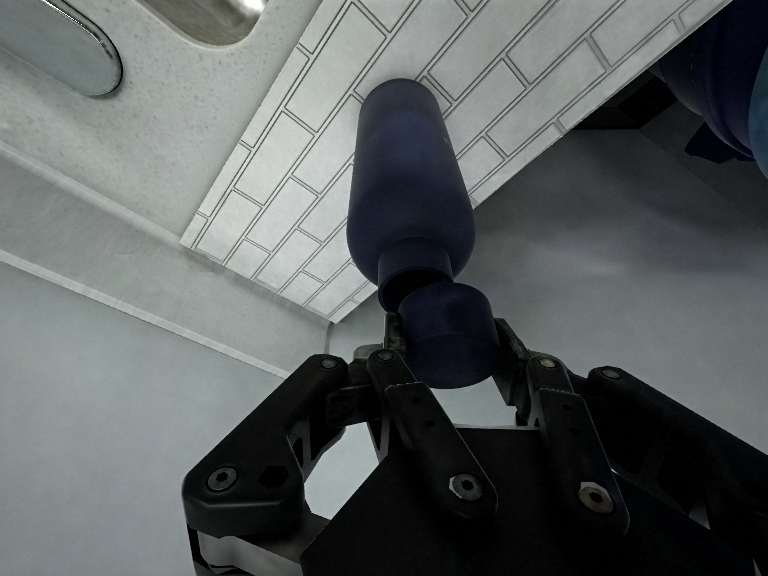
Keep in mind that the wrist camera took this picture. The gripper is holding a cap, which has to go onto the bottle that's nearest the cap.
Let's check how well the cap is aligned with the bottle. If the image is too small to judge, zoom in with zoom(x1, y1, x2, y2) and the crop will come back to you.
zoom(310, 220, 530, 440)
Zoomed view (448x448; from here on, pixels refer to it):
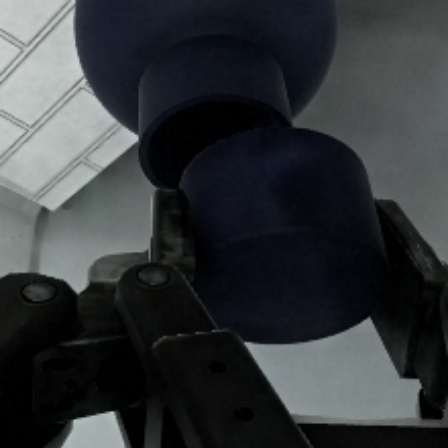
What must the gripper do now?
Shift the cap 11 mm left and 5 mm towards the camera. Then guide it straight on.
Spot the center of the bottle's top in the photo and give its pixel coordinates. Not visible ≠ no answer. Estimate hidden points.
(217, 153)
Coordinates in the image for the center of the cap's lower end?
(271, 190)
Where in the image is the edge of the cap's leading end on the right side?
(367, 180)
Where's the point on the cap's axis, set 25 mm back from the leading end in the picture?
(282, 284)
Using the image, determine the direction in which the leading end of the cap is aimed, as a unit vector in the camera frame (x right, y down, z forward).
[0.02, -0.72, 0.69]
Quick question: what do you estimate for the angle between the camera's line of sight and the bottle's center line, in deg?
46 degrees
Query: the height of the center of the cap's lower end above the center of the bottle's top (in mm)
8 mm
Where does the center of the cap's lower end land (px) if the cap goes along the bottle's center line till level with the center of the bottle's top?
(267, 162)
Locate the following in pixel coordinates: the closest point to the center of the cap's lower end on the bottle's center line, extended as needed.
(220, 180)
